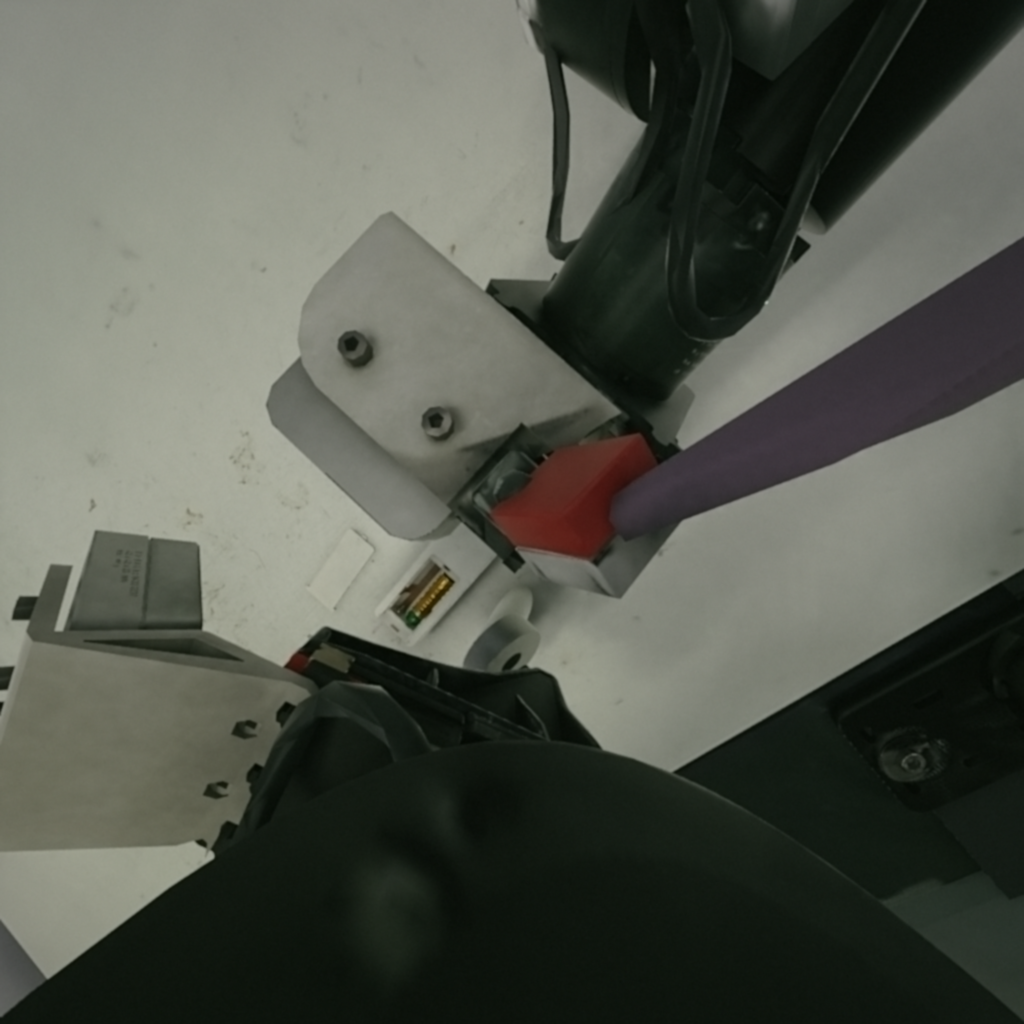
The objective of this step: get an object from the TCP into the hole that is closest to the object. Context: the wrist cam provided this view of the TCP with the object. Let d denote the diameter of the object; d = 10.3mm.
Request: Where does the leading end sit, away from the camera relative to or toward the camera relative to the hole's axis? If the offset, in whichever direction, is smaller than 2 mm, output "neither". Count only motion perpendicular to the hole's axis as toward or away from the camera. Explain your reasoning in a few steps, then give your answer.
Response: Leading end at (518, 670), hole at (511, 663)
Gap along the axis ≈ 8.4 mm
Pushed straight in, it lands at (507, 658)
Its miss has a component of 6.0 px toward the camera
Scale that way ≈ 0.67 px/mm
Offset = 6.0 / 0.67 = 9.0 mm
So: Toward
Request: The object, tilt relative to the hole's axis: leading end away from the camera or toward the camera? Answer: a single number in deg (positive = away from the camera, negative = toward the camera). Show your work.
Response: Leading end at (518, 670)
10 mm back along its center line: (531, 684)
If it were straight, that would be at (531, 684)
The difference has a component of 0.1 px away from the camera
At about 0.59 px/mm, that's 0.1 / 0.59 = 0.2 mm
Its tail end leans asin(0.2 / 10) = 1° that way, so its leading end points toward the camera
So: -1
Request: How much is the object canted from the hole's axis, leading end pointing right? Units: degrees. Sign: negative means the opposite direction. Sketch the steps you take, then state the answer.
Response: Leading end at (518, 670)
10 mm back along its center line: (531, 684)
If it were straight, that would be at (531, 684)
The difference has a component of 0.2 px right
At about 2.08 px/mm, that's 0.2 / 2.08 = 0.1 mm
Its tail end leans asin(0.1 / 10) = 1° that way, so its leading end points left
So: -1
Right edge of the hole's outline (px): (520, 653)
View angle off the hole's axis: 70°
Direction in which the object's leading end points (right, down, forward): [-0.66, -0.52, 0.54]
